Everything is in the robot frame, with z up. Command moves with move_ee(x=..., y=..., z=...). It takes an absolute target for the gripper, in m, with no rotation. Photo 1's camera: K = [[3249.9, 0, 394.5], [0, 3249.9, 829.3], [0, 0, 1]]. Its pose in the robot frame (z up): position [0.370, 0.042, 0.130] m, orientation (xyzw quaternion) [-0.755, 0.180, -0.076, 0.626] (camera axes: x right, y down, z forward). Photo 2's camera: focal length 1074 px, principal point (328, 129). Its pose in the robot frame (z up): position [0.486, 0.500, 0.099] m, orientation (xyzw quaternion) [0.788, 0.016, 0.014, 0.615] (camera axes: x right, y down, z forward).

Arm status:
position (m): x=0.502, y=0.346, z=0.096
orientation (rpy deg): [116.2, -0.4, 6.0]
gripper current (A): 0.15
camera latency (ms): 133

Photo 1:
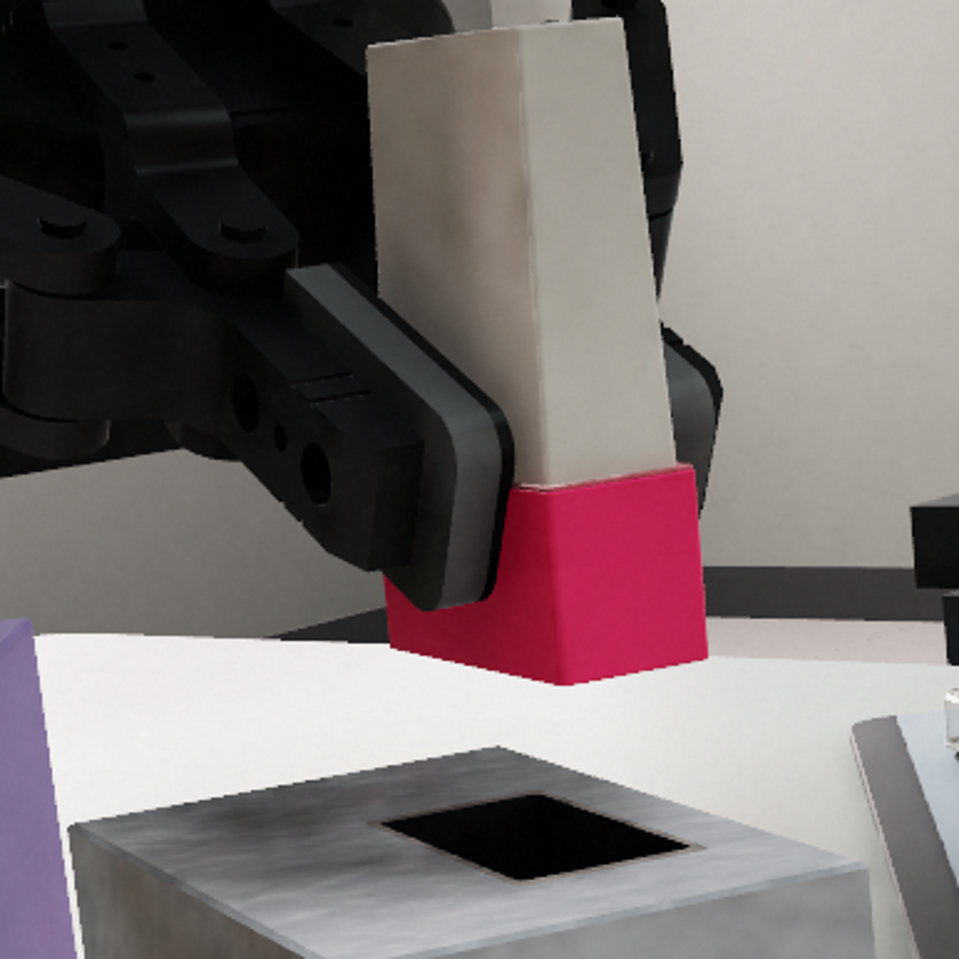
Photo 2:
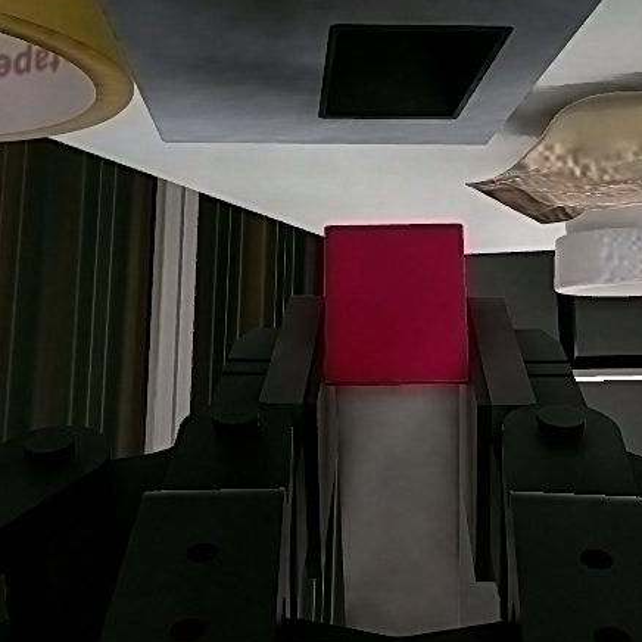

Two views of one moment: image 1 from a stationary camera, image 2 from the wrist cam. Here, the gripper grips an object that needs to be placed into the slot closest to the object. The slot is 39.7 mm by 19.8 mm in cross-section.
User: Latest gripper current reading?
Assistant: 0.15 A
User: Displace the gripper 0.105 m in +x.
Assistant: move_ee(x=0.607, y=0.346, z=0.096)
